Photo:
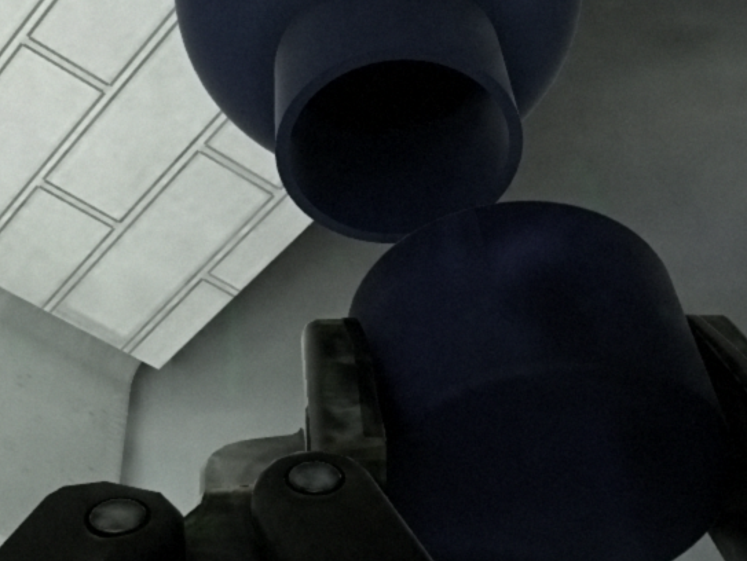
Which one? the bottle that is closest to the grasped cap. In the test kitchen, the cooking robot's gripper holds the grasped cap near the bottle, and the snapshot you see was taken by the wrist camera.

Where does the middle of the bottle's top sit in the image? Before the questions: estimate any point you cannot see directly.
(398, 151)
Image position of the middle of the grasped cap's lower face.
(507, 320)
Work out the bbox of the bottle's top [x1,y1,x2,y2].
[276, 49, 522, 243]
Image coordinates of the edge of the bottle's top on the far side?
(416, 242)
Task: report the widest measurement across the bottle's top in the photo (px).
247 px
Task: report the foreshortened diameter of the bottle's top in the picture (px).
193 px
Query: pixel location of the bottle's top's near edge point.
(378, 49)
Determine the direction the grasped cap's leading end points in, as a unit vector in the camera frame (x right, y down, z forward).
[0.01, -0.56, 0.83]
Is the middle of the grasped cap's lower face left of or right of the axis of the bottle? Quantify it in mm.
right, 10.7 mm
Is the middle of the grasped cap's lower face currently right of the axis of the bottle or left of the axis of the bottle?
right
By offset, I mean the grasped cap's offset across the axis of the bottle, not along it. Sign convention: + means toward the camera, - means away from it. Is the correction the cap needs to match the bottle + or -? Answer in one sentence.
The correction is +.
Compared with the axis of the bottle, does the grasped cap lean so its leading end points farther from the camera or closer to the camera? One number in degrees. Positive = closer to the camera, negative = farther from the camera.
0.5
